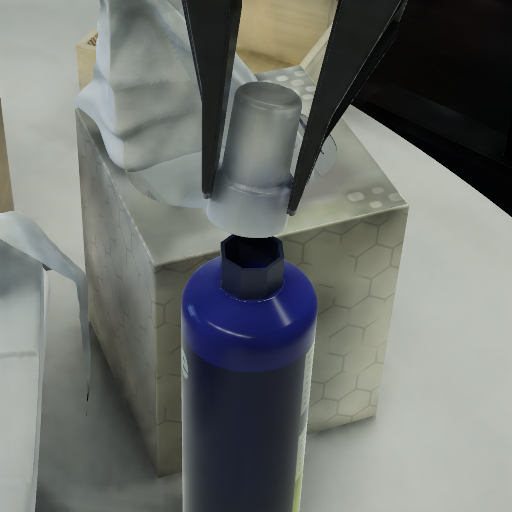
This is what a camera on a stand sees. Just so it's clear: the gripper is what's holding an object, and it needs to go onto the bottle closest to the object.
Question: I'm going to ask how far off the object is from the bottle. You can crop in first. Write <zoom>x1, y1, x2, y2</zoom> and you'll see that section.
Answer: <zoom>90, 30, 360, 300</zoom>
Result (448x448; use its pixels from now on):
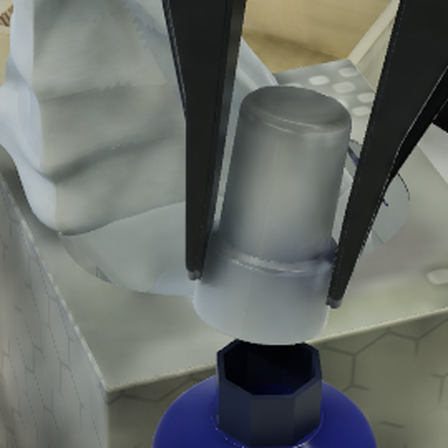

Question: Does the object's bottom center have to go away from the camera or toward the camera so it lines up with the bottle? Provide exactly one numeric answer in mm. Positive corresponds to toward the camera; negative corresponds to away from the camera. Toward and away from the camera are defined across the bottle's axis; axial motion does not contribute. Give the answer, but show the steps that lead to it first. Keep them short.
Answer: Bottom at x=259, y=312, bottle at x=268, y=364
Gap along the axis ≈ 10.5 mm
Pushed straight on, it lands at x=258, y=349
Its miss has a component of 14.4 px away from the camera
Scale that way ≈ 3.02 px/mm
Offset = 14.4 / 3.02 = 4.8 mm
Answer: 4.8

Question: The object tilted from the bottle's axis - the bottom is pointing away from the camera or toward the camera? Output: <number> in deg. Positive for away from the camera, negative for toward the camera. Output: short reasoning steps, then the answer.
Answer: Bottom at x=259, y=312
30 mm back along its center line: x=282, y=184
If it were straight, that would be at x=264, y=196
The difference has a component of 16.3 px away from the camera
At about 2.87 px/mm, that's 16.3 / 2.87 = 5.7 mm
Its tail end leans asin(5.7 / 30) = 11° that way, so its bottom points toward the camera
Answer: -11

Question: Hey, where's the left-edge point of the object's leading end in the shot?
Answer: x=192, y=302

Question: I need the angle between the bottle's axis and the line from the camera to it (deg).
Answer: 49 deg

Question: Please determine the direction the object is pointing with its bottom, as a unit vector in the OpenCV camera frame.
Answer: [-0.16, 0.86, 0.49]
